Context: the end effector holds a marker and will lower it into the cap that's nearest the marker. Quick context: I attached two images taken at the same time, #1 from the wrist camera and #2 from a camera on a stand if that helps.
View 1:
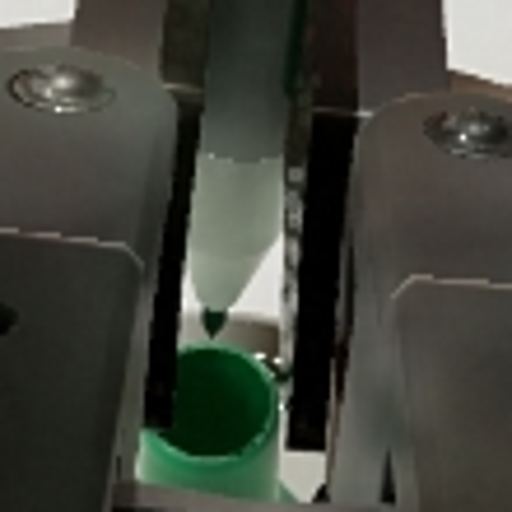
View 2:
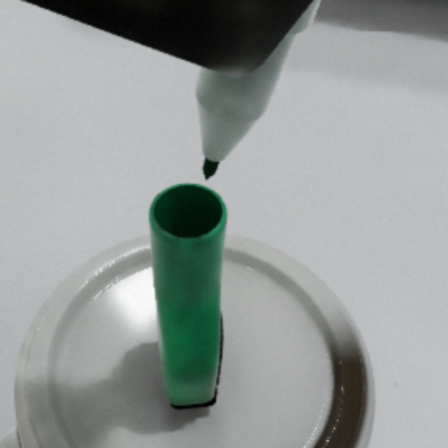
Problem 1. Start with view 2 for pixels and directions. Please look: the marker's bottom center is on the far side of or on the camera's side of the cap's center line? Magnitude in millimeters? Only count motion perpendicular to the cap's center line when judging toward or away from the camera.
Far side, 0.4 mm
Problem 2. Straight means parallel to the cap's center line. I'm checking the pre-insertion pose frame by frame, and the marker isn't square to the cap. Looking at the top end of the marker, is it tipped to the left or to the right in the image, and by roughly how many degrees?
To the right, about 9.8°
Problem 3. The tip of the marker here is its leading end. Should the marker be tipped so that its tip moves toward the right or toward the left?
Its tip should move toward the right.
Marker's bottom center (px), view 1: (211, 339)
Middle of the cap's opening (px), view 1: (208, 402)
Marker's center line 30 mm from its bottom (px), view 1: (247, 53)
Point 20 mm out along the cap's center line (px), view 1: (207, 261)
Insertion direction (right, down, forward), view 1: [0.01, 0.55, 0.84]
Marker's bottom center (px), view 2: (206, 180)
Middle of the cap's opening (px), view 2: (188, 210)
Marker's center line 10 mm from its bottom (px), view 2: (224, 122)
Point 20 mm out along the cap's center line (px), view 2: (189, 87)
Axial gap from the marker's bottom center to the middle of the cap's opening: 5.4 mm
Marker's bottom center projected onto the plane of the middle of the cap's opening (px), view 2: (204, 208)
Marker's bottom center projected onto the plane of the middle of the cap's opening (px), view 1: (211, 375)
